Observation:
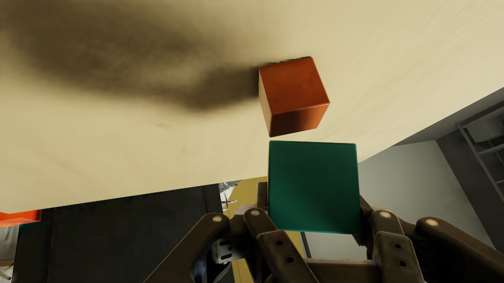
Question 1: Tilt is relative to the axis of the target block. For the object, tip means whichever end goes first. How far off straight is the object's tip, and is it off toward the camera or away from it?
4°, toward the camera
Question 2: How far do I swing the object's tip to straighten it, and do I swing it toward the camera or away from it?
4°, away from the camera
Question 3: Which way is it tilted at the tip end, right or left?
right
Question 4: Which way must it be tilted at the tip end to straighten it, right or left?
left
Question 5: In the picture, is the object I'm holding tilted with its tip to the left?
No
